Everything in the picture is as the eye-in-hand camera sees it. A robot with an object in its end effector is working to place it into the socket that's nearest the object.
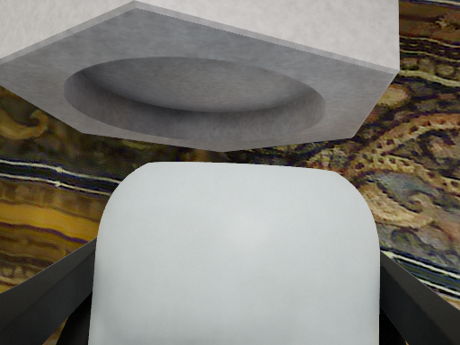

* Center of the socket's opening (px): x=197, y=111
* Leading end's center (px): x=240, y=169
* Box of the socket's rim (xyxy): [62, 56, 326, 141]
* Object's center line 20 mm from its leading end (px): x=237, y=248
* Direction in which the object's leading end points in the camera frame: [0.05, -1.00, 0.04]

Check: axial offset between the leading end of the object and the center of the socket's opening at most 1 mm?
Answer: No
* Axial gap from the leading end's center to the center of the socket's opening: 15 mm
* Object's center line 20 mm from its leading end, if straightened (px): x=237, y=249
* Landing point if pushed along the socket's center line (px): x=243, y=113

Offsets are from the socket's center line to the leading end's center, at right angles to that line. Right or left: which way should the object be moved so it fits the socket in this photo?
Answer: left

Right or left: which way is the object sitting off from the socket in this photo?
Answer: right

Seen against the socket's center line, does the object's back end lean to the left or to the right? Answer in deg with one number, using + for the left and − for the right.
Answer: -0.2

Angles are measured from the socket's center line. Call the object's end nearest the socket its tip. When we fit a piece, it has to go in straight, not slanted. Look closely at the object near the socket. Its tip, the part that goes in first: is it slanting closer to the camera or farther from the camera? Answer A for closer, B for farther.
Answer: A
